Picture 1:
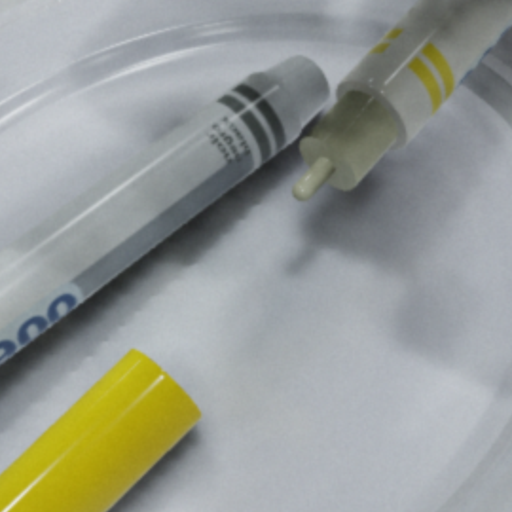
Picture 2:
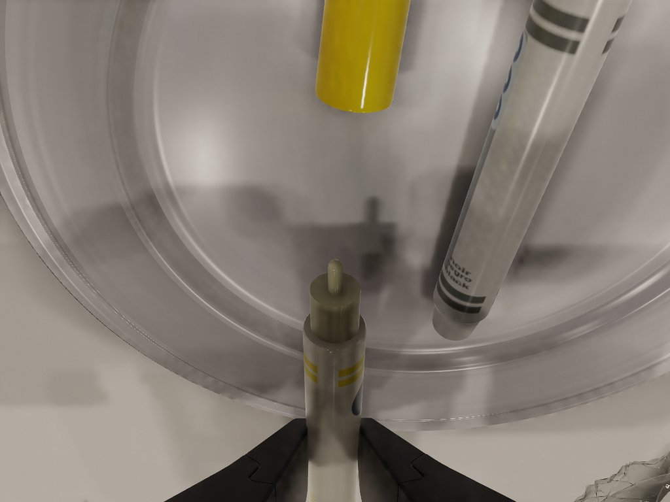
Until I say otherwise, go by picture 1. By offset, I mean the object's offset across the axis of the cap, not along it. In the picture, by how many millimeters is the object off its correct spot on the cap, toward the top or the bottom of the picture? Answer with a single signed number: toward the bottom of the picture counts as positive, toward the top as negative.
-6.5 mm

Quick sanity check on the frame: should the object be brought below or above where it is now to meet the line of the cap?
Below

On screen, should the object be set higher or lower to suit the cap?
lower

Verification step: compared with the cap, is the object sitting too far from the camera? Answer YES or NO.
NO

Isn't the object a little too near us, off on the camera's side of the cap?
Yes

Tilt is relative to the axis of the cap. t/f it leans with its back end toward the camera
false

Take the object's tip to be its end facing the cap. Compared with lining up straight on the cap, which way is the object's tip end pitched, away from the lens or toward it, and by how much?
Toward the lens, 5°

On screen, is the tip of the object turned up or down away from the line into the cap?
down
